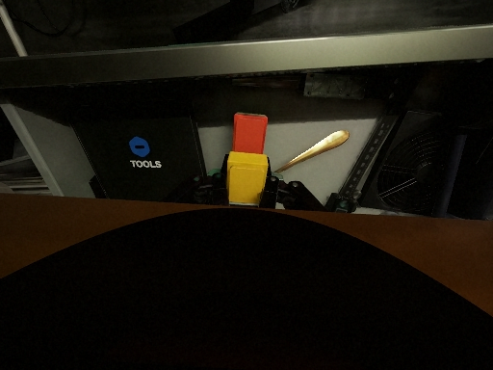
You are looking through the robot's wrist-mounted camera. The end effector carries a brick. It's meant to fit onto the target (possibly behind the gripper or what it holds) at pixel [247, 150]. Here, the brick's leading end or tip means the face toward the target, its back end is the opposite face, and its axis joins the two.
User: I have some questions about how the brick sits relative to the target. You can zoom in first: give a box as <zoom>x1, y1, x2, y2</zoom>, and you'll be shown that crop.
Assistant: <zoom>120, 80, 310, 270</zoom>
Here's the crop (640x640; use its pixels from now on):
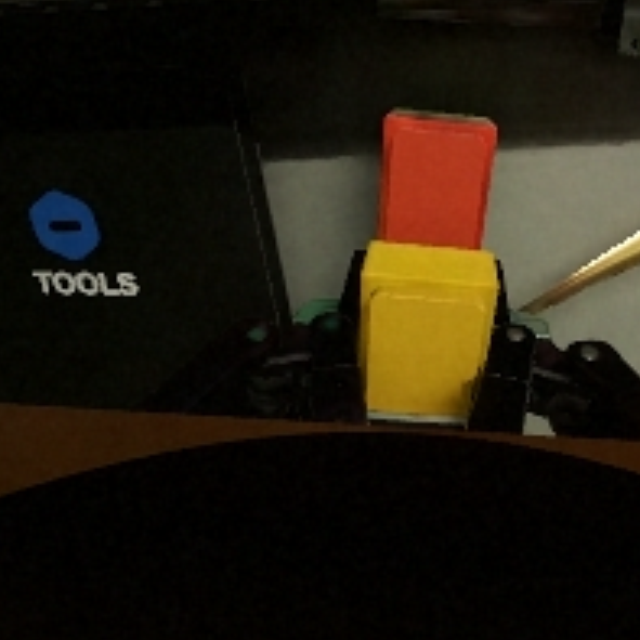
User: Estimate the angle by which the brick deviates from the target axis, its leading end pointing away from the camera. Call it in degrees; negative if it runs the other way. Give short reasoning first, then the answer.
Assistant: If it were straight, the brick would be seen about 25° from end-on
It's seen about 33° from end-on
Its back end leans 33 - 25 = 8° farther from the camera, so its leading end points closer to the camera
So: -8
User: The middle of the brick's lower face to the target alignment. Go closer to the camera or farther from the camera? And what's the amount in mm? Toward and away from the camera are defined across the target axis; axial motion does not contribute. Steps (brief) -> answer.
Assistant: Leading end at x=421, y=349, target at x=429, y=237
Gap along the axis ≈ 20.1 mm
Pushed straight on, it lands at x=424, y=322
Its miss has a component of 85.3 px farther from the camera
Scale that way ≈ 3.13 px/mm
Offset = 85.3 / 3.13 = 27.3 mm
So: Closer, 27.3 mm
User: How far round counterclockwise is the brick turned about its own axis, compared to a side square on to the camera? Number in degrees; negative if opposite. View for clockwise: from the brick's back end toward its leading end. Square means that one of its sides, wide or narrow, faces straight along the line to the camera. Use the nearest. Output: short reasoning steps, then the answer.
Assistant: Across its leading end, its midline runs from x=365, y=344 to x=477, y=354
Square to the camera, that would run from x=365, y=345 to x=477, y=353
So it's rolled about 1° clockwise
So: -1
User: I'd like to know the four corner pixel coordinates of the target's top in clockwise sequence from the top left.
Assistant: x=390, y=127, x=489, y=137, x=463, y=332, x=377, y=324
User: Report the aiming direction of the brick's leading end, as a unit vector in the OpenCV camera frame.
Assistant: [0.03, -0.55, 0.83]
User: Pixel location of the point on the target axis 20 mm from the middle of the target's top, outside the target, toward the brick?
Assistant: x=427, y=256
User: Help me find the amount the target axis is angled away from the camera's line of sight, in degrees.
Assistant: 14 degrees
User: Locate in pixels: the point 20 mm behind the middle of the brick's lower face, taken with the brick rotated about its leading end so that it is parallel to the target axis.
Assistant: x=418, y=382
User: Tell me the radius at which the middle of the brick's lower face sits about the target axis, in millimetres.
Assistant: 27.3 mm
